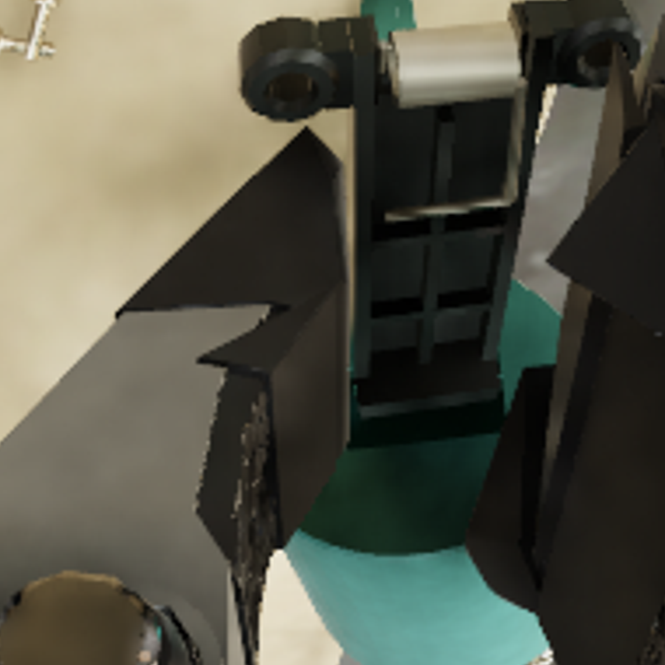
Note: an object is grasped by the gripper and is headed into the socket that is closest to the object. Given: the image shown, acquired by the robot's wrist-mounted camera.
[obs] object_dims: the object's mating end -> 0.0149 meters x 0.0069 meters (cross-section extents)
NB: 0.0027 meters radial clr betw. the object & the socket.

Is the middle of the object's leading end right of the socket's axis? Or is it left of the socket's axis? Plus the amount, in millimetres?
right, 1.8 mm
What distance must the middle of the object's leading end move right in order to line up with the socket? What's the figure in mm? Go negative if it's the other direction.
-1.8
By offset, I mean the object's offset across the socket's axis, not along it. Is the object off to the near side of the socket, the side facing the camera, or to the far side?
near
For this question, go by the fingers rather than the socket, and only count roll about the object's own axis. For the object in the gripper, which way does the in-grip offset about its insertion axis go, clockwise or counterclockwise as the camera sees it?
counterclockwise
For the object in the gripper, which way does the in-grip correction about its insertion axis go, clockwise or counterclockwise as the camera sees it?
clockwise
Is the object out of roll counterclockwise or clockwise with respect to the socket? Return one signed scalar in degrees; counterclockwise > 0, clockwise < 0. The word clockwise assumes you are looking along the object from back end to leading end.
7
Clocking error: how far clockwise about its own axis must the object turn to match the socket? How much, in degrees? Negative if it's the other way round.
7
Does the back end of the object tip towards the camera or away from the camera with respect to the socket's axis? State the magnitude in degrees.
towards, 6°
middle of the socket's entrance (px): (408, 395)
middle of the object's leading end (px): (422, 381)
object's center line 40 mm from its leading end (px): (448, 117)
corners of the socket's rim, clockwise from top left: (316, 361), (496, 338), (508, 431), (316, 453)
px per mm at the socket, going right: 9.2
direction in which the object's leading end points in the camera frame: [-0.01, 0.70, 0.71]
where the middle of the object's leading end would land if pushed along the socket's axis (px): (427, 400)
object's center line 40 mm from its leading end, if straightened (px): (356, 94)
